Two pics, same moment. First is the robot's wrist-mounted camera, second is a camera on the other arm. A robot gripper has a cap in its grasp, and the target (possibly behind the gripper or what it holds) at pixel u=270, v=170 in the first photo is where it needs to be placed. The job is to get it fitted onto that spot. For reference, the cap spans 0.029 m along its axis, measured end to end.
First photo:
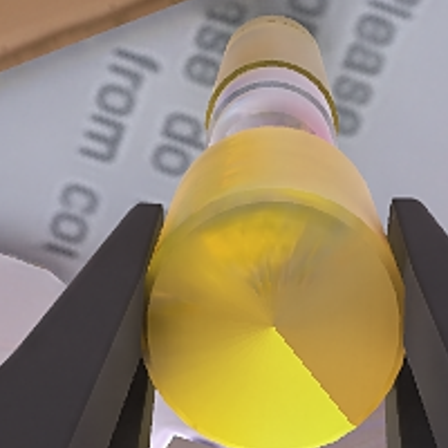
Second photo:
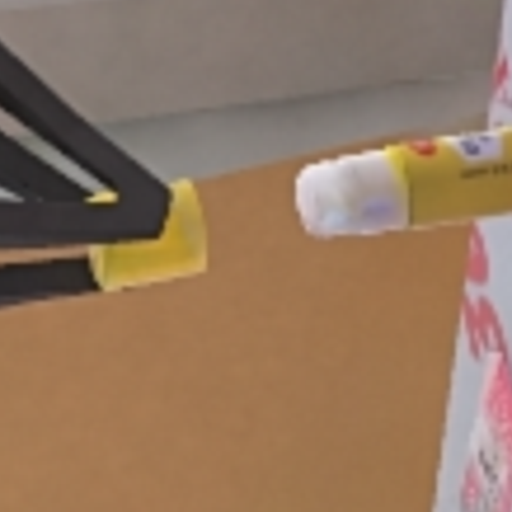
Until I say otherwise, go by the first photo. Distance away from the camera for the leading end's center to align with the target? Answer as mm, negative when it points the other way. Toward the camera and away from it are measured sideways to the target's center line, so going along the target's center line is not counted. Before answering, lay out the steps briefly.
The first photo: leading end at (272, 230), target at (270, 170)
The second photo: leading end at (194, 226), target at (302, 203)
Let g be the gap along the axis, d the offset away from the first photo's camera, and s the offset to the right in the first photo
s ≈ 0.3 mm
In the first photo it looks 7.2 mm out along the axis: 0.27 g + 0.96 d = 7.2
In the second photo it looks 31.0 mm out along the axis: 0.96 g + 0.1 d + 0.25 s = 31.0
Solving: g = 32.4 mm, d = -1.6 mm
So: 1.6

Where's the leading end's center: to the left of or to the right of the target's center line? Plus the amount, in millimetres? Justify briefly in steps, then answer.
Leading end at (272, 230), target at (270, 170)
Gap along the axis ≈ 32.2 mm
Pushed straight on, it lands at (273, 160)
Its miss has a component of 2.2 px to the right
Scale that way ≈ 6.43 px/mm
Offset = 2.2 / 6.43 = 0.3 mm
So: 0.3 mm right

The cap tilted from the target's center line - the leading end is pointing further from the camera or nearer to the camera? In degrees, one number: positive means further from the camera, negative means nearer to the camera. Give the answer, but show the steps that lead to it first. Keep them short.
If it were straight, the cap would be seen about 19° from end-on
It's seen about 17° from end-on
Its tail end leans 19 - 17 = 2° nearer to the camera, so its leading end points further from the camera
So: 2
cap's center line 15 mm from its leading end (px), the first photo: (272, 273)
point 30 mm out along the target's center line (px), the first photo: (269, 236)
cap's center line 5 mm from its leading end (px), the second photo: (177, 229)
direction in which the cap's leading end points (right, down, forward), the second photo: [0.96, -0.13, 0.23]
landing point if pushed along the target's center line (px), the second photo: (303, 208)

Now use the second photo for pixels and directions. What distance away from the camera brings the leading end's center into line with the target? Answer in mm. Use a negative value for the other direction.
0.3
